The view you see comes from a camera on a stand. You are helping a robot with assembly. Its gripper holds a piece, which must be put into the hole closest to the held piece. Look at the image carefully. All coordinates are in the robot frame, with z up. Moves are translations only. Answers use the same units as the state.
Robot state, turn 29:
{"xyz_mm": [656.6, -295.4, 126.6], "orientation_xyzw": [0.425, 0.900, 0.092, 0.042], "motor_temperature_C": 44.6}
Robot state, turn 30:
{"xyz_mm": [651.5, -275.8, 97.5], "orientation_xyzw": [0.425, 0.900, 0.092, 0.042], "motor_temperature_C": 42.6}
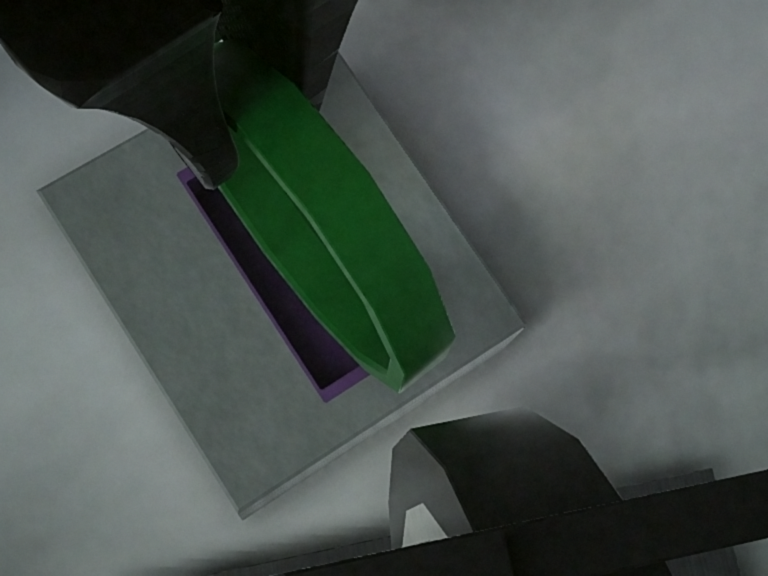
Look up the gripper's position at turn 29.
[656.6, -295.4, 126.6]
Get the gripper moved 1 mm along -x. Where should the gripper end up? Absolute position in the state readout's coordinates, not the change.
[650.5, -275.8, 97.5]
